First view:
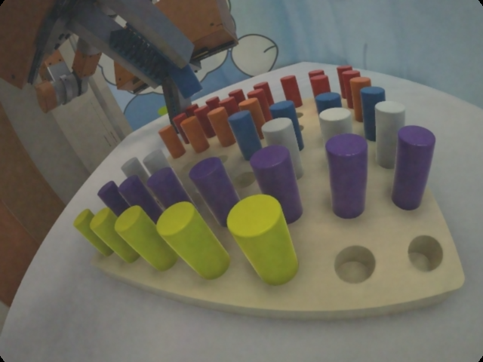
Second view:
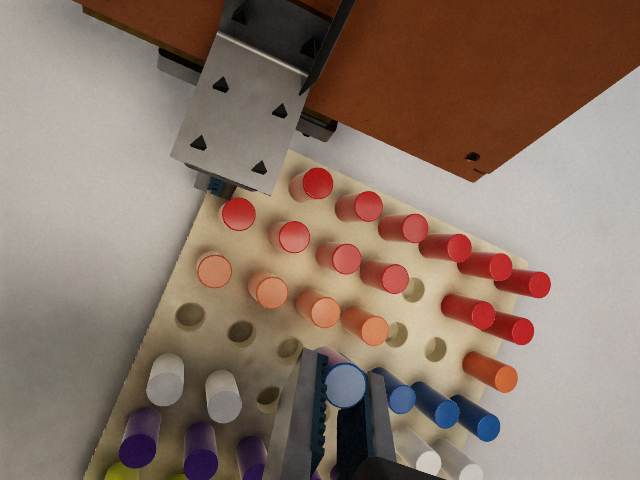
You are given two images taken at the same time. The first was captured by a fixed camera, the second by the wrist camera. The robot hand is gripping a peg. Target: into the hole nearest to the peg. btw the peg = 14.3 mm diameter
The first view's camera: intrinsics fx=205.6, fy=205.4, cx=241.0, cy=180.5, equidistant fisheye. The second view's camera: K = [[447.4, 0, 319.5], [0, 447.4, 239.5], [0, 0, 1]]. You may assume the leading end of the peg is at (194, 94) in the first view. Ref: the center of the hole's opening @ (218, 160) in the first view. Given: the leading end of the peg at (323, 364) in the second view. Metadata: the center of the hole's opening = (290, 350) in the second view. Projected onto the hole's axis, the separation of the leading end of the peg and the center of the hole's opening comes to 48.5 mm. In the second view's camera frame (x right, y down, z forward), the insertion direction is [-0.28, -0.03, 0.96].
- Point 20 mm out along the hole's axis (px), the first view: (207, 136)
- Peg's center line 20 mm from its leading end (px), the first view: (179, 69)
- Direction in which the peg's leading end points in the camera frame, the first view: [0.46, 0.77, 0.43]
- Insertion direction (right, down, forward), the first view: [0.34, 0.76, 0.55]
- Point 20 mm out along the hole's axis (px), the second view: (299, 362)
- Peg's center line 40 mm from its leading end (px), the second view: (344, 385)
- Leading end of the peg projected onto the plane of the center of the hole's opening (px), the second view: (296, 336)
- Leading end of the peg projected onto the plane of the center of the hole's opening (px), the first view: (222, 154)
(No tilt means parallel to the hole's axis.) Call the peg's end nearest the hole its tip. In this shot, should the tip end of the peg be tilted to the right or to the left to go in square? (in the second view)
It should be tilted to the left.
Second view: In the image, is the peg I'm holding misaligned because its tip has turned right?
Yes
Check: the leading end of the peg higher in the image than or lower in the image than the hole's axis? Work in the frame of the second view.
Higher
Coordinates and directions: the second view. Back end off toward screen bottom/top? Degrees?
Toward screen top, 7°
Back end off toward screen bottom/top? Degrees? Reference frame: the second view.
Toward screen top, 7°
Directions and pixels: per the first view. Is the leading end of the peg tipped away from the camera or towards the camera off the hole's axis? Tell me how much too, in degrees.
Towards, 8°
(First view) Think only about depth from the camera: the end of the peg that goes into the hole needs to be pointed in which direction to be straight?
Away from the camera
